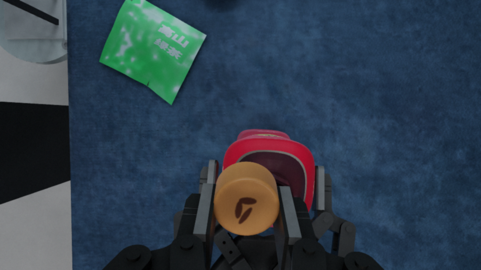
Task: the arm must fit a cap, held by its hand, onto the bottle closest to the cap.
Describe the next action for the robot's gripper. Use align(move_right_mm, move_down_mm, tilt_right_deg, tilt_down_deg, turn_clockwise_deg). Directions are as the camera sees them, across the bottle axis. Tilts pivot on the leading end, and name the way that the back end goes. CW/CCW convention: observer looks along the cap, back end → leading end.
align(13.3, 8.6, -2, -16, 0)
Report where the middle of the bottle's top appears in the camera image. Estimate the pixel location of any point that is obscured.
(271, 201)
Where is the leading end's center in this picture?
(246, 189)
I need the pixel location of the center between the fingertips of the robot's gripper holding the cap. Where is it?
(245, 207)
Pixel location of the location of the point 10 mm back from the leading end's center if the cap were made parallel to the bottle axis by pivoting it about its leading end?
(245, 194)
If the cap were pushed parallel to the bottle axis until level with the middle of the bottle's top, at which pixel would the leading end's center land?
(246, 185)
